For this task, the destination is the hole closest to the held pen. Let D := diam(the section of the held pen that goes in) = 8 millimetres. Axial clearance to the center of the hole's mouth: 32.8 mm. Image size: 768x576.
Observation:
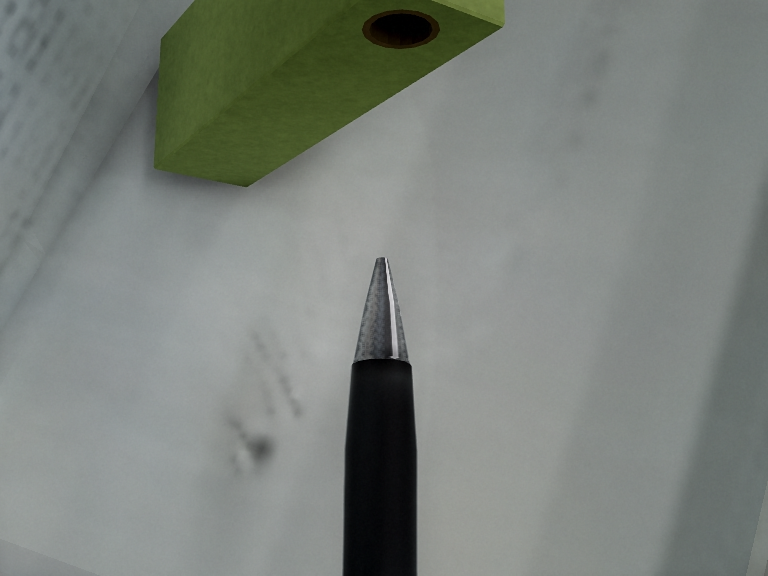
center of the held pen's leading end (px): (382, 259)
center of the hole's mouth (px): (400, 30)
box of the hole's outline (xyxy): [369, 13, 432, 45]
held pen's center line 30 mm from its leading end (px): (380, 483)
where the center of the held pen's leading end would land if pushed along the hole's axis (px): (381, 39)
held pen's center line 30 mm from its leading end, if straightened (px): (382, 485)
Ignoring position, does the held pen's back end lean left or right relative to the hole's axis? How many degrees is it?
0°
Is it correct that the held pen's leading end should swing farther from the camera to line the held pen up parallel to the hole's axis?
no
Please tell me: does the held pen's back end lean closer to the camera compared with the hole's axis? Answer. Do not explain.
yes
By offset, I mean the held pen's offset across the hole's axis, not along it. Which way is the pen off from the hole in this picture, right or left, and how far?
Left, 3 mm
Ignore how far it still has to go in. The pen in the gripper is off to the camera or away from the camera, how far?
Away from the camera, 3 mm.
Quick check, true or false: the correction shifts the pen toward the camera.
True
